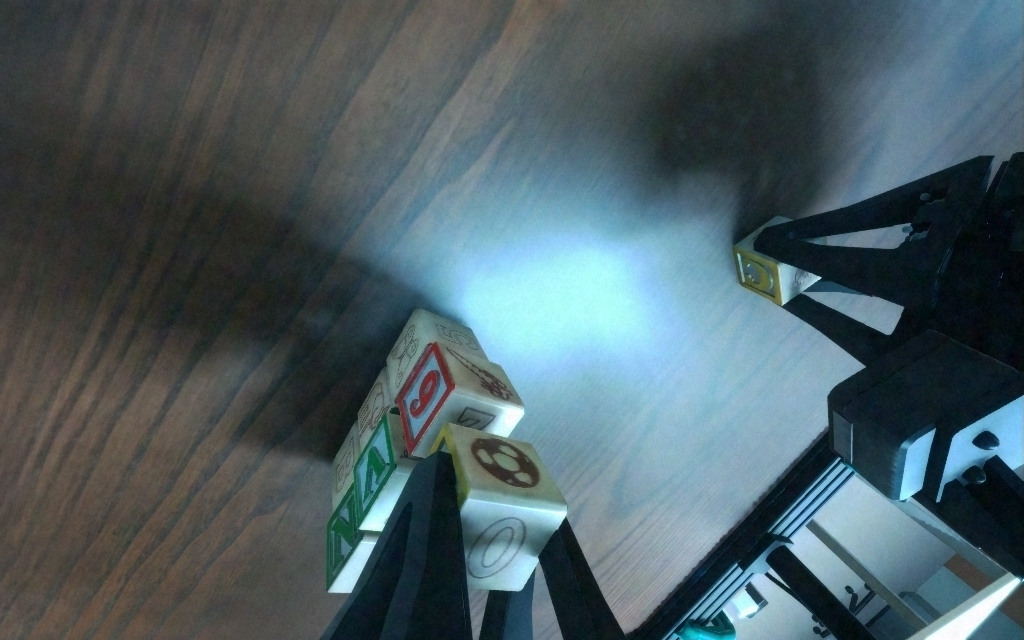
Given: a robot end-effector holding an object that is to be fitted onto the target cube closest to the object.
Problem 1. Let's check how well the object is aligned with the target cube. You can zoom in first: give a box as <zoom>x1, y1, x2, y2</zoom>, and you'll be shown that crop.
<zoom>310, 320, 630, 640</zoom>
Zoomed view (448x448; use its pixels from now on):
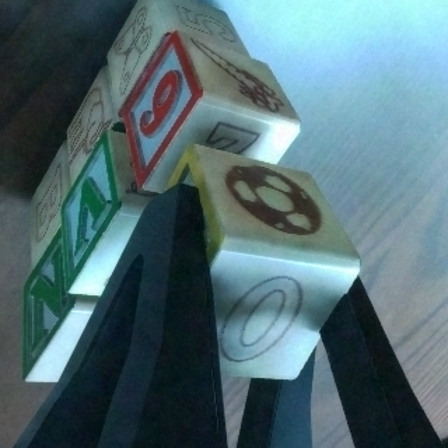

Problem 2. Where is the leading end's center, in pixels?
[222, 210]

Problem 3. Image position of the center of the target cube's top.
[224, 158]

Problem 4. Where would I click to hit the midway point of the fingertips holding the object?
[245, 212]

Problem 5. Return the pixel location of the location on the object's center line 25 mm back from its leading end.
[254, 297]

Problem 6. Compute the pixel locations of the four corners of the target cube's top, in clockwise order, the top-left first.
[201, 94], [304, 127], [243, 213], [138, 192]

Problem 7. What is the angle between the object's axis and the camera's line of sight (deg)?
42 deg

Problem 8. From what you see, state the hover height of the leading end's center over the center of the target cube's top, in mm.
11 mm

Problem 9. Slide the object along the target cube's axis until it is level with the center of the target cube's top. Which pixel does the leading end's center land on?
[210, 175]

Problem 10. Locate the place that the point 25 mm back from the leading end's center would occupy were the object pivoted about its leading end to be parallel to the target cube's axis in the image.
[257, 307]

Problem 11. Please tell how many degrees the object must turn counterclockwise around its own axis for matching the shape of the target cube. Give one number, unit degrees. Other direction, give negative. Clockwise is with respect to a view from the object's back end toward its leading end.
-4

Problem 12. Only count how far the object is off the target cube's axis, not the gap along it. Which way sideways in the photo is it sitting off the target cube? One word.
left

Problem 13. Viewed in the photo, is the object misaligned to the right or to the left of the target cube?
Left

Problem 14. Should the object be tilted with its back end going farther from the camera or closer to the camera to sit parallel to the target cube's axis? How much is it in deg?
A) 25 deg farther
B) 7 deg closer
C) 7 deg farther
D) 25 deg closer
C

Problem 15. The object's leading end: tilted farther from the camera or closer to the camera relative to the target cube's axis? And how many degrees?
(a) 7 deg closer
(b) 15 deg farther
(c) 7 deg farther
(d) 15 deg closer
c

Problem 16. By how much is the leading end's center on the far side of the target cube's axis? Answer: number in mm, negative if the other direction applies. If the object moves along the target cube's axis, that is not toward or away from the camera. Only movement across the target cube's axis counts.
3

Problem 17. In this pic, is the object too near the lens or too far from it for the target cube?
Too far

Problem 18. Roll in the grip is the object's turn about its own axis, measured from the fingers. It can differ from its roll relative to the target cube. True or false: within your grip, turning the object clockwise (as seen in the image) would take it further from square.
False

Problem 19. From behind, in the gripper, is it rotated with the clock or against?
against

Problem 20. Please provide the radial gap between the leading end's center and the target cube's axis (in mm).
6 mm
